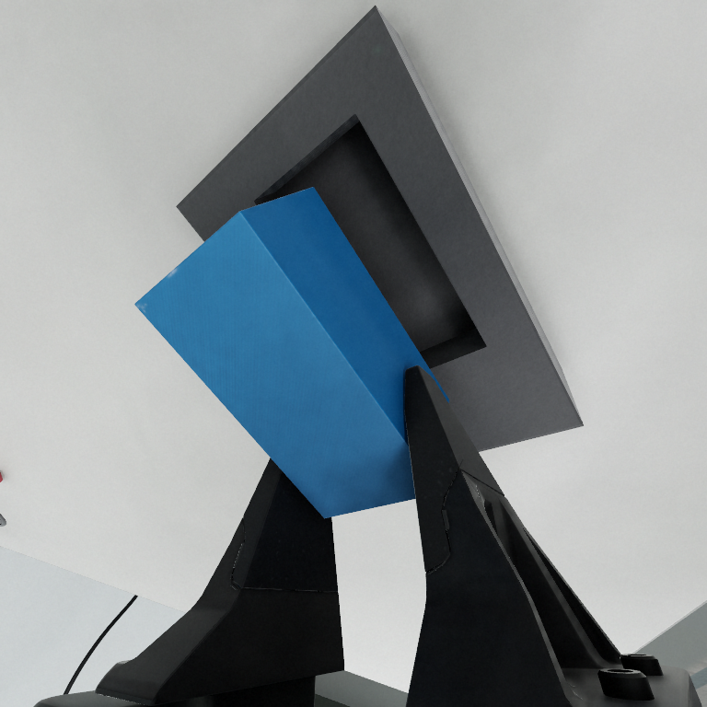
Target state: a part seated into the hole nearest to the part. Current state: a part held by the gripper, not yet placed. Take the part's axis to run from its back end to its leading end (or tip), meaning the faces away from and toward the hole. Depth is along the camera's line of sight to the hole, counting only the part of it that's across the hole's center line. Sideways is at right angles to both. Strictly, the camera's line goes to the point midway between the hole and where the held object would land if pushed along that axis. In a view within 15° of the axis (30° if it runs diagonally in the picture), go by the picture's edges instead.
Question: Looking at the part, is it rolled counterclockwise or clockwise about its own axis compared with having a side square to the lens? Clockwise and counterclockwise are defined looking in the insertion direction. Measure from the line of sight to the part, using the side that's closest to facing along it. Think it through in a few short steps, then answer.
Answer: Across its leading end, its midline runs from (265, 225) to (400, 416)
Square to the camera, that would run from (238, 262) to (435, 394)
So it's rolled about 25° clockwise
Answer: clockwise
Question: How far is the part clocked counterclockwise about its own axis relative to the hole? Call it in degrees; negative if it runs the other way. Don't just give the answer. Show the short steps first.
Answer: Across its leading end, its midline runs from (265, 225) to (400, 416)
Matched to the hole, that would run from (266, 224) to (399, 416)
So it's rolled about 0°
Answer: 0
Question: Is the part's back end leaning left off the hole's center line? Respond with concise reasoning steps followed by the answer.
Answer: Leading end at (339, 329)
30 mm back along its center line: (306, 379)
If it were straight, that would be at (308, 382)
The difference has a component of 3.3 px left
At about 3.7 px/mm, that's 3.3 / 3.7 = 0.9 mm
Its back end leans asin(0.9 / 30) = 2° that way, so its leading end points right
Answer: yes
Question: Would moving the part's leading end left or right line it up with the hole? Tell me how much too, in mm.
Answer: right, 0.9 mm
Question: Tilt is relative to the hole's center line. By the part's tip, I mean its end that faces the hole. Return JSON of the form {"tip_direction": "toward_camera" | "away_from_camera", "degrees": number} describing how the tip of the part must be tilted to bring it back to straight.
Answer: {"tip_direction": "toward_camera", "degrees": 2}
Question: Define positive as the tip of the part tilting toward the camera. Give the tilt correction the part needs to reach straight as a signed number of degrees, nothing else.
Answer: 2
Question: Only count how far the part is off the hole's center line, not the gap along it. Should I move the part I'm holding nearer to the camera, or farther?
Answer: I should move it nearer.
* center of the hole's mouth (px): (373, 275)
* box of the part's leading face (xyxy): [224, 186, 449, 431]
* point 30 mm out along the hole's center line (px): (350, 316)
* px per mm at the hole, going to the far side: 2.8
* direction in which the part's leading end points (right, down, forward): [0.26, -0.50, 0.83]
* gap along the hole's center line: 11.0 mm
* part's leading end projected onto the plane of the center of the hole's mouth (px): (347, 315)
